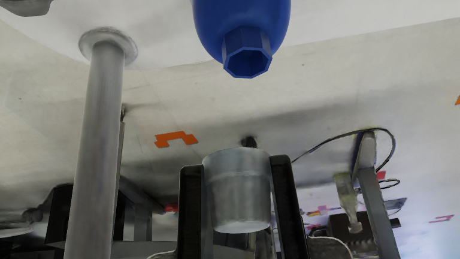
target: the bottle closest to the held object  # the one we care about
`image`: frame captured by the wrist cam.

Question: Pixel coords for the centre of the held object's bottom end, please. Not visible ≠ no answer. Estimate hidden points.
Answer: (236, 160)
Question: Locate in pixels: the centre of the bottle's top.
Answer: (247, 63)
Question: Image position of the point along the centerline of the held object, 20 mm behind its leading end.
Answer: (241, 217)
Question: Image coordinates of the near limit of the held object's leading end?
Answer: (234, 146)
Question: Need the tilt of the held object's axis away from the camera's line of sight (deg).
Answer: 68 degrees
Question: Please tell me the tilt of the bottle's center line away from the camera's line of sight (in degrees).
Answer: 50 degrees
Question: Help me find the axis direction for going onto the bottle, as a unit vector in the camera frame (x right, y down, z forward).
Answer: [-0.07, -0.86, 0.51]
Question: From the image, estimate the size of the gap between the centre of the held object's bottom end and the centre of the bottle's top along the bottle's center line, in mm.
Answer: 39.0 mm
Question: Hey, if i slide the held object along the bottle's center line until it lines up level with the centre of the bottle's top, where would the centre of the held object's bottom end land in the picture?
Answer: (229, 74)
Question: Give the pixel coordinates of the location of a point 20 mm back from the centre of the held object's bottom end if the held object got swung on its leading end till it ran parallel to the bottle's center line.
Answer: (241, 216)
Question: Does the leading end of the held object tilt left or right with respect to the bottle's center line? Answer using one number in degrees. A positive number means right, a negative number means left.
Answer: 1
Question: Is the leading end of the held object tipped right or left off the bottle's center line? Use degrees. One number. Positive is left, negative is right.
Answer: -1
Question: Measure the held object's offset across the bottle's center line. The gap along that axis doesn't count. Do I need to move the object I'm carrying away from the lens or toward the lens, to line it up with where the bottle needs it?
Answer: I need to move it toward the lens.
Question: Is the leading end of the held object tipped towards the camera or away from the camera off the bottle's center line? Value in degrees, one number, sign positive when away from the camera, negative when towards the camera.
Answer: -3
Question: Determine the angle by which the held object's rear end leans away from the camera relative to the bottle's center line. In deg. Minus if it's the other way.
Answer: 3
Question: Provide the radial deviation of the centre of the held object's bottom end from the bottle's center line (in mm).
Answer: 9.4 mm
